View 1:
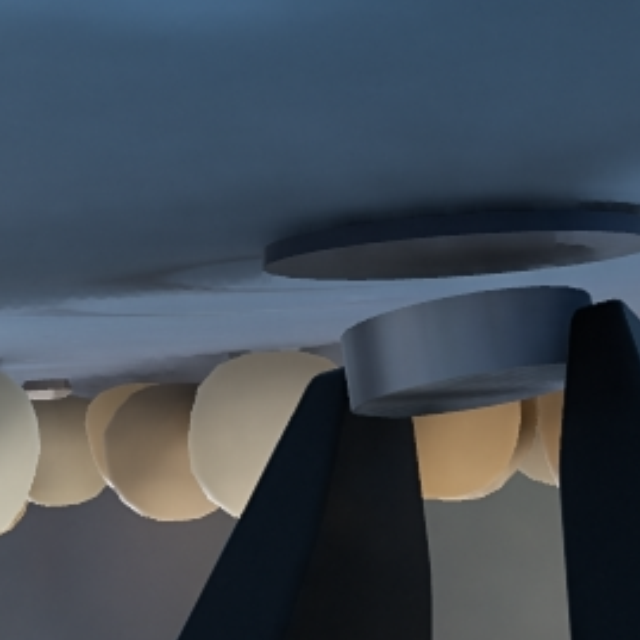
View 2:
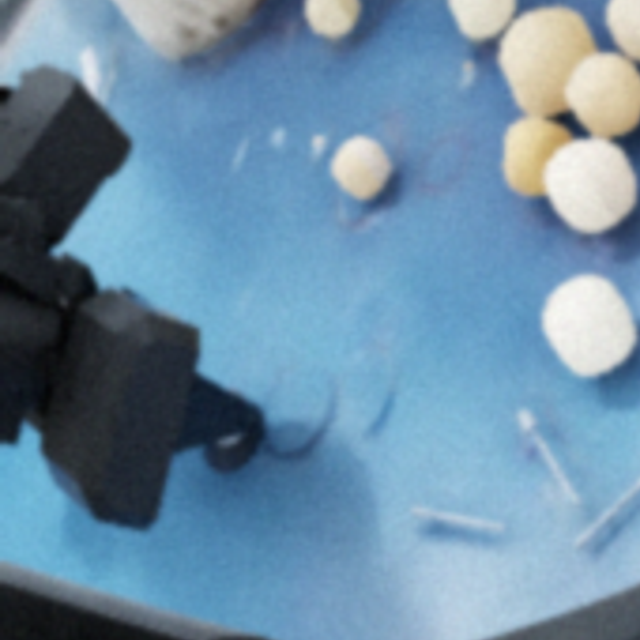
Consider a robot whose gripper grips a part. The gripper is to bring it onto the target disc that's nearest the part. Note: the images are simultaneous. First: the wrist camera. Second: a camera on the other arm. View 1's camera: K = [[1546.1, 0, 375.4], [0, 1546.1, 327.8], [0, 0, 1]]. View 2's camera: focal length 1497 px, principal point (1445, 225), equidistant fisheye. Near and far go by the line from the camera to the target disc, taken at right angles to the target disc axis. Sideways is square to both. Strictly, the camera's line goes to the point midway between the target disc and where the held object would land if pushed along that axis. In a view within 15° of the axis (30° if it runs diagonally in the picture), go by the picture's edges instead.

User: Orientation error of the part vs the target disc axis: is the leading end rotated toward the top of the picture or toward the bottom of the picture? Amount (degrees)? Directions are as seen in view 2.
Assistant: 5° up
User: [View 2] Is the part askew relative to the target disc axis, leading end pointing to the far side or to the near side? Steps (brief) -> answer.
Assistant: Leading end at (234, 420)
10 mm back along its center line: (216, 406)
If it were straight, that would be at (219, 406)
The difference has a component of 2.3 px to the far side
At about 1.72 px/mm, that's 2.3 / 1.72 = 1.3 mm
Its rear end leans asin(1.3 / 10) = 7° that way, so its leading end points to the near side
Answer: Near side
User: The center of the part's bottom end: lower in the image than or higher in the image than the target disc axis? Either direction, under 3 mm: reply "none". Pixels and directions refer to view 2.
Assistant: Higher
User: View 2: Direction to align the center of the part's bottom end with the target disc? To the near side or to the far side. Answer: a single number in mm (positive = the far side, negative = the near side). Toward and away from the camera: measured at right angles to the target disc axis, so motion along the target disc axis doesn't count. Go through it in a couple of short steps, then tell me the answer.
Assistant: View 2: leading end at (234, 420), target disc at (232, 434)
View 1: leading end at (465, 319), target disc at (459, 259)
Let g be the gap along the axis, d the offset away from view 2's camera, and s the offset downward in view 2
s ≈ -4.6 mm
In view 2 it looks 2.4 mm out along the axis: 0.76 g + 0.65 d = 2.4
In view 1 it looks 0.1 mm across the axis (right is positive): 0.95 d - 0.3 s = 0.1
Solving: g = 4.3 mm, d = -1.3 mm
Answer: 1.3
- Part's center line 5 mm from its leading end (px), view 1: (476, 380)
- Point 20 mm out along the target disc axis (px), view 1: (478, 522)
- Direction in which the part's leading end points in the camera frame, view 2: [0.12, 0.56, 0.82]
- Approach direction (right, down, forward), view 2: [-0.03, 0.58, 0.81]
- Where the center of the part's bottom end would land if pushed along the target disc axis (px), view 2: (241, 426)
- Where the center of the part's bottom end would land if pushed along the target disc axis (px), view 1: (461, 265)
